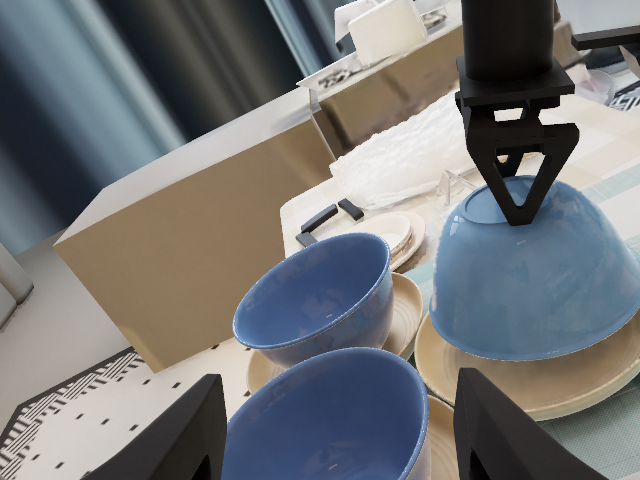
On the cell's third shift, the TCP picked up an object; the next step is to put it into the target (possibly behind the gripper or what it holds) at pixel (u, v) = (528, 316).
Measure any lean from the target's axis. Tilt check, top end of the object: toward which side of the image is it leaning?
Right

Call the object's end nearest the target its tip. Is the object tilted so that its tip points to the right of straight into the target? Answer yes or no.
no

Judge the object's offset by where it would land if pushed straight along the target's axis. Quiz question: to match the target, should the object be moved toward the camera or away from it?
Toward it

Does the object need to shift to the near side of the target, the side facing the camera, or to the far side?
near

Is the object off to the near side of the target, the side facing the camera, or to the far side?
far

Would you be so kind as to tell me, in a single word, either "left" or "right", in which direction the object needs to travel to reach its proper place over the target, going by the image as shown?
left

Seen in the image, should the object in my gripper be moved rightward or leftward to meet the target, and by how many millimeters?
Leftward, 10.3 mm
